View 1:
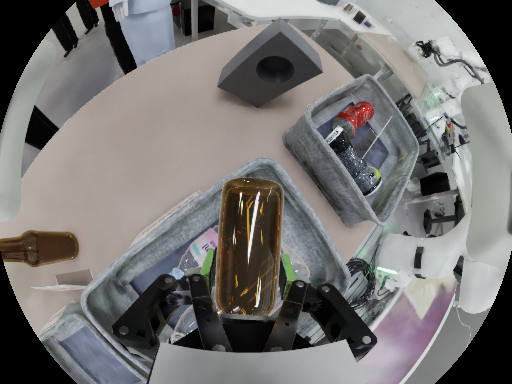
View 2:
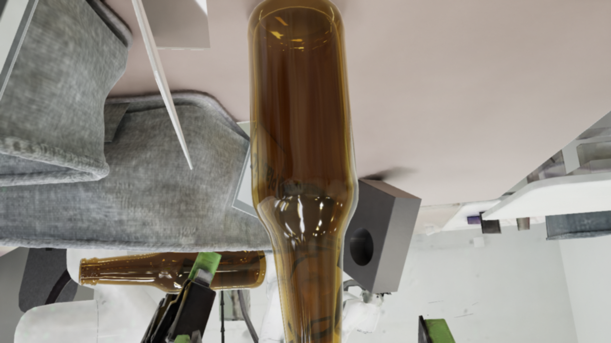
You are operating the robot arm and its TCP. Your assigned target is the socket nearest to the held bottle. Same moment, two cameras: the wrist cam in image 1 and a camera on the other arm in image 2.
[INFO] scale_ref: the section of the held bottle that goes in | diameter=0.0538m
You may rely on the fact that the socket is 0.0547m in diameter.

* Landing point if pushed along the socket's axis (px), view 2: (371, 261)
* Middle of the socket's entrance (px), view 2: (361, 246)
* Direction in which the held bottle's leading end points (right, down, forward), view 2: [0.86, 0.08, 0.51]
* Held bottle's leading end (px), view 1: (253, 183)
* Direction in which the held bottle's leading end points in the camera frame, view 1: [0.07, -0.98, 0.19]
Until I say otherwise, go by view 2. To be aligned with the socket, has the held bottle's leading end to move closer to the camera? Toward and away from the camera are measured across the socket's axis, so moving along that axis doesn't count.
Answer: No
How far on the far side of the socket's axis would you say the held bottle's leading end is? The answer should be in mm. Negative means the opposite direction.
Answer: -22.0
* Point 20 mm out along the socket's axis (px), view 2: (350, 246)
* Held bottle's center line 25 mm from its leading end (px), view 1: (251, 212)
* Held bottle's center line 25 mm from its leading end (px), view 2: (239, 266)
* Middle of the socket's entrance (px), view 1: (275, 70)
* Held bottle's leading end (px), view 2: (258, 265)
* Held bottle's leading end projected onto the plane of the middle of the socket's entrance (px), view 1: (264, 56)
